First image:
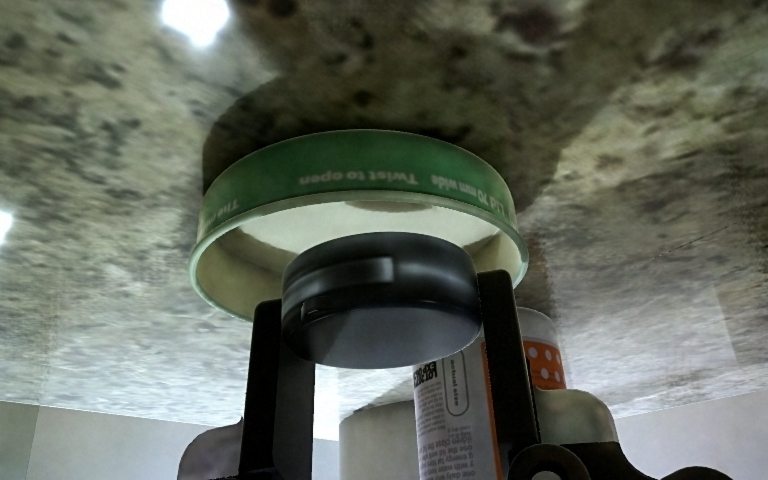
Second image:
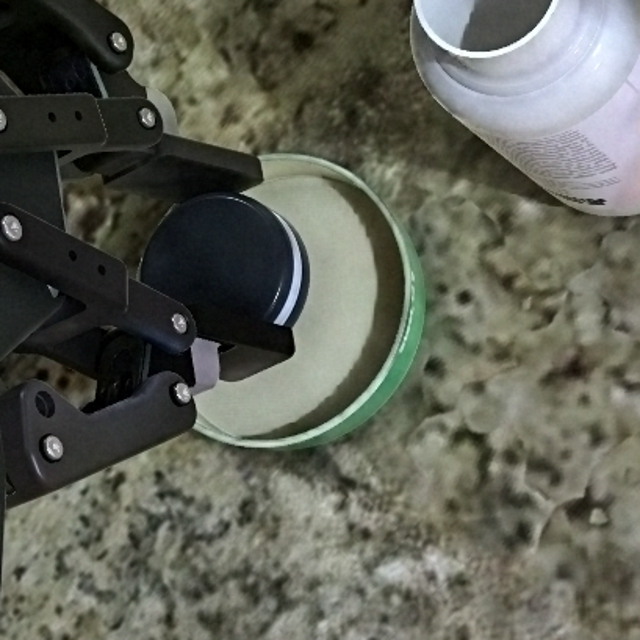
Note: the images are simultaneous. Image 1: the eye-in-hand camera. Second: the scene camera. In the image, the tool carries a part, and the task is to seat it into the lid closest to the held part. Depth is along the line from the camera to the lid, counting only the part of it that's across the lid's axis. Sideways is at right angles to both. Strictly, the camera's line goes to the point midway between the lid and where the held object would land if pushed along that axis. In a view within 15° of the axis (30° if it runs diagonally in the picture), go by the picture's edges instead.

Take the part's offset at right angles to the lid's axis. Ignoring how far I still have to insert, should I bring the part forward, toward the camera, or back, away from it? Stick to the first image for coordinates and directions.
I should bring it back.

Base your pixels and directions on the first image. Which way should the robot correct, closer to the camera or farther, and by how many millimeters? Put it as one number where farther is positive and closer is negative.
+8 mm

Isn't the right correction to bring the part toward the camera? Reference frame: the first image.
No

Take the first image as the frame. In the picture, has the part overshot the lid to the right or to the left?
It has overshot to the right.
